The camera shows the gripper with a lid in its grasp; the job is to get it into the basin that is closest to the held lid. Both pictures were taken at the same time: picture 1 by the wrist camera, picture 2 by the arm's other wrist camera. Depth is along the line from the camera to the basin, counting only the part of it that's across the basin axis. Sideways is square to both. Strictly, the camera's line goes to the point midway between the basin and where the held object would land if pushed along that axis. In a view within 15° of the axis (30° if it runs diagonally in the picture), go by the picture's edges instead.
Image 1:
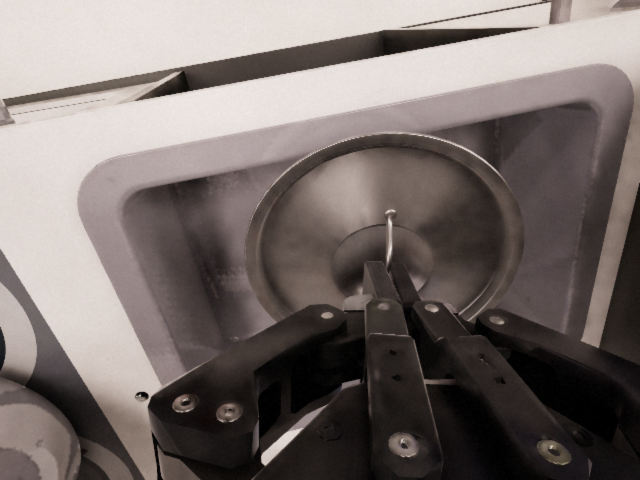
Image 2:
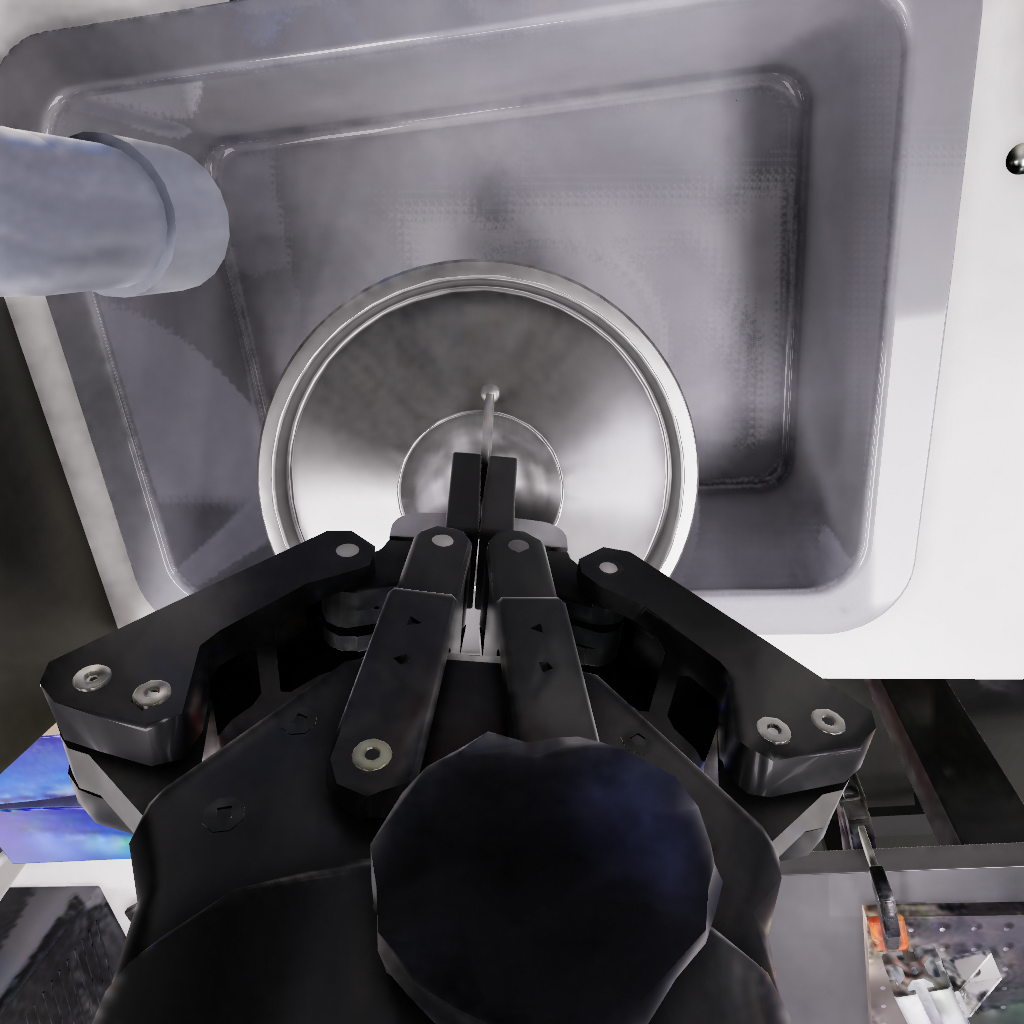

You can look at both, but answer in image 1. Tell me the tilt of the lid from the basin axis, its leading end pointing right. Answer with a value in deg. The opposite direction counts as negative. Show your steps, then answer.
Leading end at (379, 254)
10 mm back along its center line: (381, 268)
If it were straight, that would be at (386, 265)
The difference has a component of 5.0 px left
At about 2.32 px/mm, that's 5.0 / 2.32 = 2.2 mm
Its rear end leans asin(2.2 / 10) = 13° that way, so its leading end points right
Final answer: 13
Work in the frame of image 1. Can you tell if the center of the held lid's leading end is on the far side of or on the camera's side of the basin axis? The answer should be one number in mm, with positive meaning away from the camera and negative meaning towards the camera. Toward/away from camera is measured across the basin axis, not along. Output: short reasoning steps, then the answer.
Image 1: leading end at (379, 254), basin at (382, 288)
Image 2: leading end at (480, 483), basin at (465, 356)
Let g be the gap along the axis, d the offset away from image 1's camera, and s the offset to the right in image 1
s ≈ 6.9 mm
In image 1 it looks -14.2 mm out along the axis: 0.62 g + 0.78 d - 0.02 s = -14.2
In image 2 it looks 28.2 mm across the axis (down is positive): -0.95 d - 0.32 s = 28.2
Solving: g = 17.6 mm, d = -32.0 mm
Final answer: -32.0
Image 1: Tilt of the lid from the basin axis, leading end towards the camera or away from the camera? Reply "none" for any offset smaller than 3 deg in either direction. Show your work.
Leading end at (379, 254)
10 mm back along its center line: (381, 268)
If it were straight, that would be at (386, 265)
The difference has a component of 0.3 px away from the camera
At about 1.88 px/mm, that's 0.3 / 1.88 = 0.2 mm
Its rear end leans asin(0.2 / 10) = 1° that way, so its leading end points towards the camera
Final answer: none
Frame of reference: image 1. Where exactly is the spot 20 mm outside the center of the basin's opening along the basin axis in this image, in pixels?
(394, 311)
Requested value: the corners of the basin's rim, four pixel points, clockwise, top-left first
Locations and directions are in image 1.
(106, 195), (606, 95), (560, 349), (212, 434)
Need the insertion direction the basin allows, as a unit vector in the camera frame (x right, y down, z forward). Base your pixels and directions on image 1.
[-0.16, -0.45, 0.88]
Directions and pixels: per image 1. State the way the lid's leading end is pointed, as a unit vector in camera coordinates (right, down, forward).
[0.02, -0.56, 0.83]
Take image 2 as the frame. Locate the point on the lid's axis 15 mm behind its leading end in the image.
(481, 498)
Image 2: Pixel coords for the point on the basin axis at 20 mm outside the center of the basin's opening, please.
(450, 371)
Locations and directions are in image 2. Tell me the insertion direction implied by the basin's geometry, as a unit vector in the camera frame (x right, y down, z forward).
[0.14, -0.39, 0.91]
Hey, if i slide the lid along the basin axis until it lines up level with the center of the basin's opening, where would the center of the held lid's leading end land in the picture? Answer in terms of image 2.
(491, 462)
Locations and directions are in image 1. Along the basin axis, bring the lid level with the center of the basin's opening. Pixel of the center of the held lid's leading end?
(368, 237)
